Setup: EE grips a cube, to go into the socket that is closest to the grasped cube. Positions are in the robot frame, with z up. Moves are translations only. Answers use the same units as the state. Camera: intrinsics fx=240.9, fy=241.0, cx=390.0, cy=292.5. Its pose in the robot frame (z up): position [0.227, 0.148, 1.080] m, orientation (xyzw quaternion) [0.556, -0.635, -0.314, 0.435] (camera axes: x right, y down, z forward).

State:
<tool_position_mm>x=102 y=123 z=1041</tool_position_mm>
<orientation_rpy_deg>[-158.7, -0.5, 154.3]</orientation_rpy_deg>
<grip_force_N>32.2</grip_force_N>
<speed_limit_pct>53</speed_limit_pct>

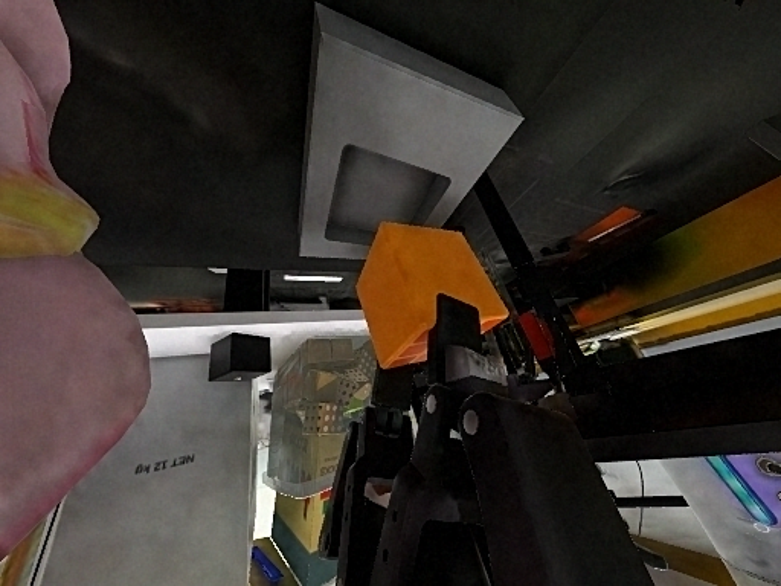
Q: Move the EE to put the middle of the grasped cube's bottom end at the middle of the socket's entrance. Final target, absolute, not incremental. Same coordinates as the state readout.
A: x=129 y=133 z=1026
